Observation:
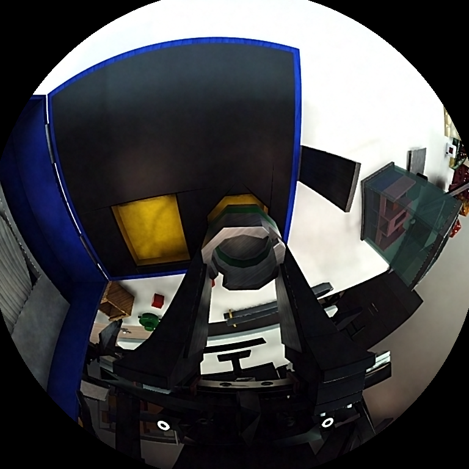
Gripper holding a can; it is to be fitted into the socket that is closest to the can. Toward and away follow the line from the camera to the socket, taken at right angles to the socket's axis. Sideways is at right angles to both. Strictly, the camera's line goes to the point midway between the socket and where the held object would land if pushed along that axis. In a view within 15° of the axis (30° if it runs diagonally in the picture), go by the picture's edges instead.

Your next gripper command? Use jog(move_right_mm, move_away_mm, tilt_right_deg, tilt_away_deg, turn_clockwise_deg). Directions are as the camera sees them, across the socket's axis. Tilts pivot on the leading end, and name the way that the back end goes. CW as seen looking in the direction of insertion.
jog(0.4, -0.4, 10, 9, 0)

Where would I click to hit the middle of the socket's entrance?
[239, 224]

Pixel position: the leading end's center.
[242, 234]

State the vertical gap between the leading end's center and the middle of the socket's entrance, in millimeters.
11.8 mm

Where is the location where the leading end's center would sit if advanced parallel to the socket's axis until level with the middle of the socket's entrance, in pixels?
[238, 224]

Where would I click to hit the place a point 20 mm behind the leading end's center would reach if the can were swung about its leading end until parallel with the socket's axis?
[250, 254]
